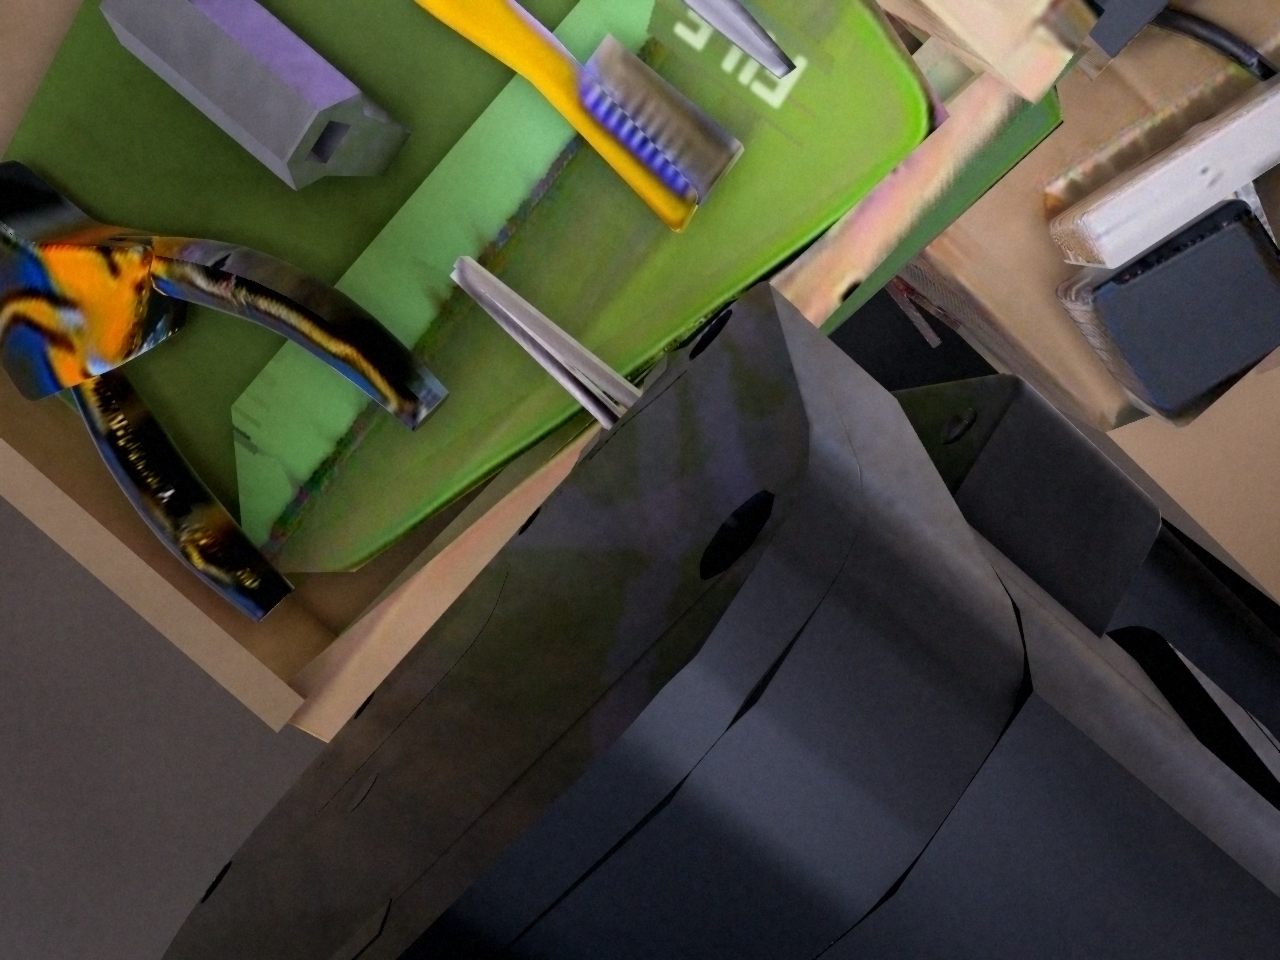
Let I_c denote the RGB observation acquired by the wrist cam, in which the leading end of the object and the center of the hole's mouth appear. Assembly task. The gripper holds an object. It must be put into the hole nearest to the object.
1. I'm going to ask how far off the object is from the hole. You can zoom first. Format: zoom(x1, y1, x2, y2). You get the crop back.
zoom(110, 30, 550, 470)
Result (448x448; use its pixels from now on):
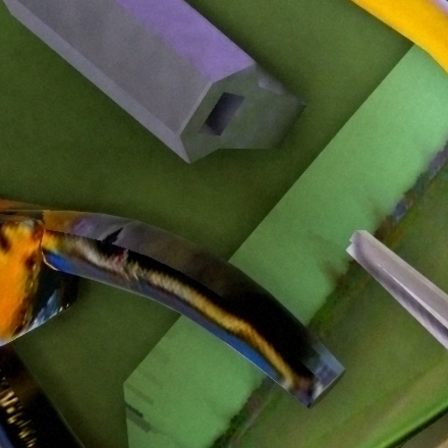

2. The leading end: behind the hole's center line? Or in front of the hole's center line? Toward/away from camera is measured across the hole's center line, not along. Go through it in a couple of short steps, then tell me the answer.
Leading end at (354, 238), hole at (221, 114)
Gap along the axis ≈ 34.4 mm
Pushed straight in, it lands at (197, 105)
Its miss has a component of 24.8 px toward the viewer
Scale that way ≈ 2.58 px/mm
Offset = 24.8 / 2.58 = 9.6 mm
Answer: In front

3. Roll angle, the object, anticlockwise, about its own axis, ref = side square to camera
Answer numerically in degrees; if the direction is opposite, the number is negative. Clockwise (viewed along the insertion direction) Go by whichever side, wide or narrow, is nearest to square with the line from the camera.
11

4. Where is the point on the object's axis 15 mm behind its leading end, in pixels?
(422, 296)

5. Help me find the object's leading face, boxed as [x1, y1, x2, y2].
[342, 229, 366, 247]

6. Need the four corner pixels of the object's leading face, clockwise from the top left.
(355, 229), (366, 230), (352, 247), (342, 247)

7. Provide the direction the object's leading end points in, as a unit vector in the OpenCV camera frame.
[-0.76, -0.65, -0.05]
